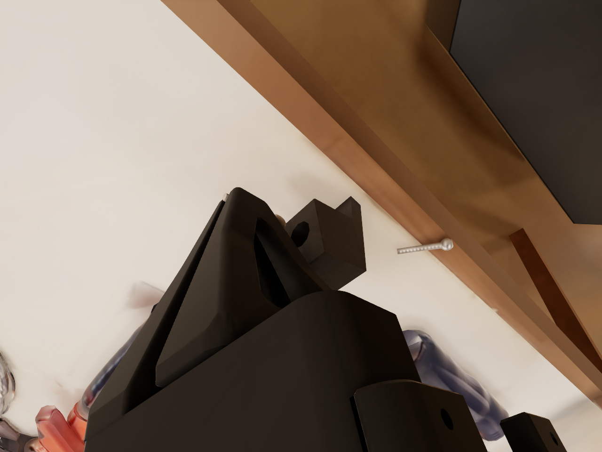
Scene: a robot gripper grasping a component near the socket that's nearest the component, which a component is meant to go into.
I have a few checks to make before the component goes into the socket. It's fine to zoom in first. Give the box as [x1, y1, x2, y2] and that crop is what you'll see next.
[240, 190, 340, 290]
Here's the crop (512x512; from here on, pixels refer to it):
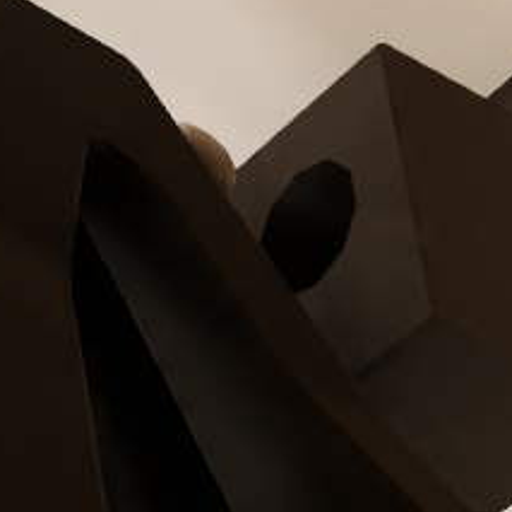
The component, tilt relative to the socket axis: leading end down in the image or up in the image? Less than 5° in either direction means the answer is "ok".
ok
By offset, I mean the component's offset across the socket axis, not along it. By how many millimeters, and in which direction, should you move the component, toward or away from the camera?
2.9 mm toward the camera
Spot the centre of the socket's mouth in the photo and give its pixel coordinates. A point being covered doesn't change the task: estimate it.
(306, 228)
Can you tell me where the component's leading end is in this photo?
(219, 185)
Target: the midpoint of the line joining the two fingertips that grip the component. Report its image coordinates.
(18, 60)
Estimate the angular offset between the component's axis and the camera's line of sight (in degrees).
59°
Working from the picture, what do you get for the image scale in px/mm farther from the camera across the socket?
7.4
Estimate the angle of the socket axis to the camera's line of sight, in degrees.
56°
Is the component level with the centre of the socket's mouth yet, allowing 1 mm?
No
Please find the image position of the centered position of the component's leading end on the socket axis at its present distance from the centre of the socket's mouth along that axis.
(237, 196)
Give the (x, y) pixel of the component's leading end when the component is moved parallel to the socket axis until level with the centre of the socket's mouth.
(287, 217)
